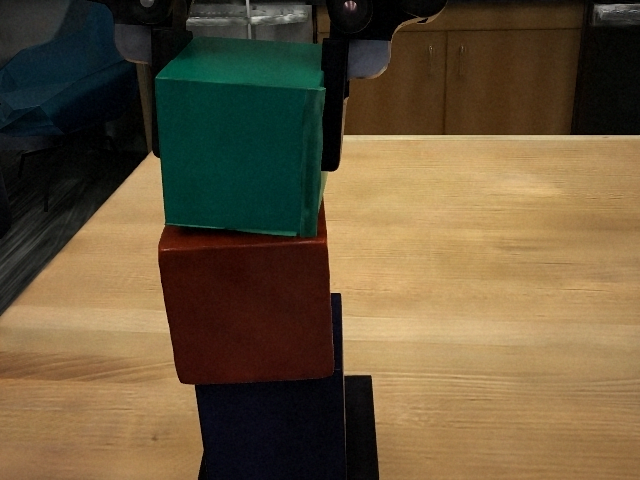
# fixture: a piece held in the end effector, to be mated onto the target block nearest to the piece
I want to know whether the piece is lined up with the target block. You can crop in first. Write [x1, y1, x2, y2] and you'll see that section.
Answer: [100, 0, 470, 370]
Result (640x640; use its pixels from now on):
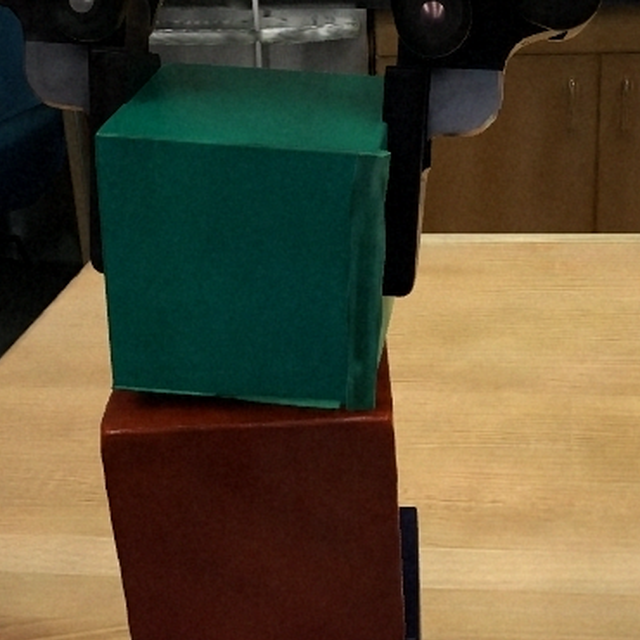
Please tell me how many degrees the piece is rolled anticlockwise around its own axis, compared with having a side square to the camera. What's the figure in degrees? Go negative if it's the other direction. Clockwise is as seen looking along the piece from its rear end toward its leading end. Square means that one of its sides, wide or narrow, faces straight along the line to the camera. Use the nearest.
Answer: -11
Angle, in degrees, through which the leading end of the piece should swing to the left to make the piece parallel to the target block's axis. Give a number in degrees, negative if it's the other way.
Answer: -4
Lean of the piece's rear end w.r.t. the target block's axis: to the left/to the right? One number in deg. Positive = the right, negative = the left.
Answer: 4
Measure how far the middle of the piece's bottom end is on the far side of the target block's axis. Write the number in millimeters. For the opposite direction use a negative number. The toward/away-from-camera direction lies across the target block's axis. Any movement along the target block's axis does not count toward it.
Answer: 0.8
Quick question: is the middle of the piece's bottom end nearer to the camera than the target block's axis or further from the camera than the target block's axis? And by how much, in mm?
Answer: Further, 0.8 mm
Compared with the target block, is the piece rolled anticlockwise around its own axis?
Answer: No
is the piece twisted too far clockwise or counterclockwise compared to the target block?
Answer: clockwise
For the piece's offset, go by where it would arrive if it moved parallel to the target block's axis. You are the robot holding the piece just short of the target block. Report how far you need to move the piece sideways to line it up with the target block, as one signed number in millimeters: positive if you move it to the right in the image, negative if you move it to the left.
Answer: -2.5 mm
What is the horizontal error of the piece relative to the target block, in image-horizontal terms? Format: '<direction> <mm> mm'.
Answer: right 2.5 mm
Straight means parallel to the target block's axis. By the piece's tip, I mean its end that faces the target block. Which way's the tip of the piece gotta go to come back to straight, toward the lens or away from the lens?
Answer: Toward
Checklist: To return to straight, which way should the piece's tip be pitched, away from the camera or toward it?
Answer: The tip should be pitched 4° toward the camera.
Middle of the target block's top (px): (252, 360)
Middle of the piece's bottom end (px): (264, 343)
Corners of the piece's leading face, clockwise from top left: (173, 284), (398, 300), (373, 414), (109, 393)
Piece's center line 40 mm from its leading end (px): (261, 131)
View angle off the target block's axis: 66 degrees
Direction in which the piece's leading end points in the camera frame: [-0.03, 0.87, 0.50]
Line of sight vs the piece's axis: 63 degrees
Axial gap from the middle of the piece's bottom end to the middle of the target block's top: 2.8 mm
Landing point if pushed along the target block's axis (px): (266, 357)
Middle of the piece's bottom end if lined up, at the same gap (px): (251, 346)
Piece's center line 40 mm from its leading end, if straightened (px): (245, 128)
